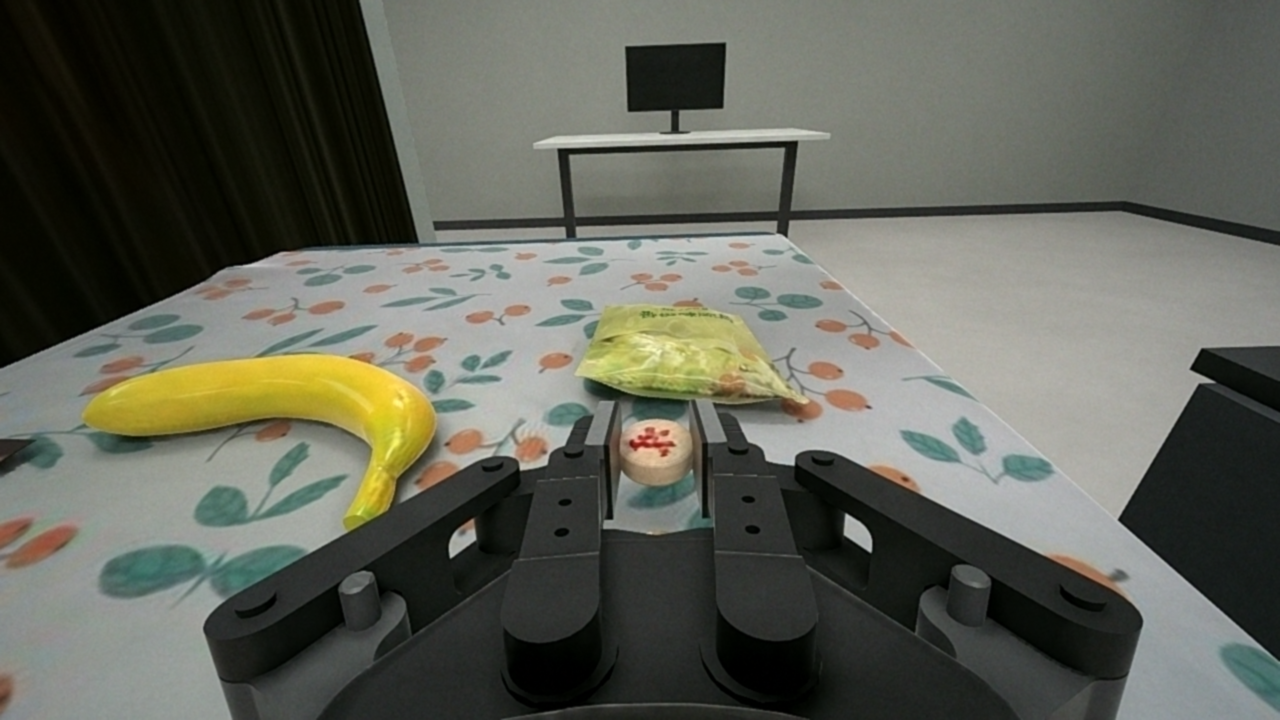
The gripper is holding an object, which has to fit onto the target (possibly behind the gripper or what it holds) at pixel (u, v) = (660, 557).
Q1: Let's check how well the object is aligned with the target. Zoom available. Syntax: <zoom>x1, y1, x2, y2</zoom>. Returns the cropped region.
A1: <zoom>510, 400, 780, 670</zoom>
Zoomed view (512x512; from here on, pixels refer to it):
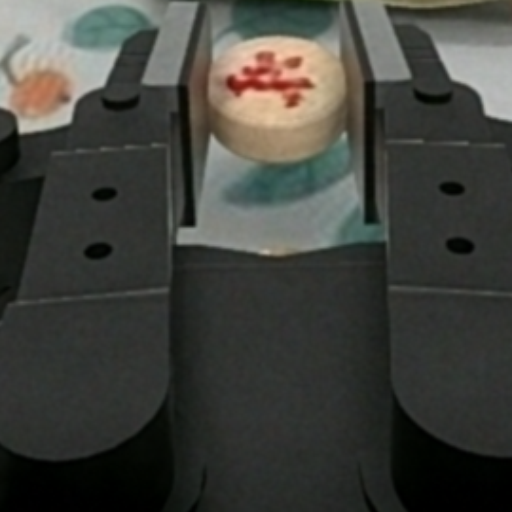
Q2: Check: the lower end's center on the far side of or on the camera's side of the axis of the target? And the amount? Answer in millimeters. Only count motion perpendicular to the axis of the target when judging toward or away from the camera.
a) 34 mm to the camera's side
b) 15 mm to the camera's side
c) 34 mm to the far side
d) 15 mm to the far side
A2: d
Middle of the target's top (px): x=285, y=299
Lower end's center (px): x=277, y=118
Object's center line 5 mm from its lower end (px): x=277, y=95
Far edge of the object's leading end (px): x=277, y=75
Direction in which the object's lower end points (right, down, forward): [0.04, 0.89, 0.46]
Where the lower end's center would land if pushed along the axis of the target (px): x=280, y=234
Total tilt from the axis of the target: 1°
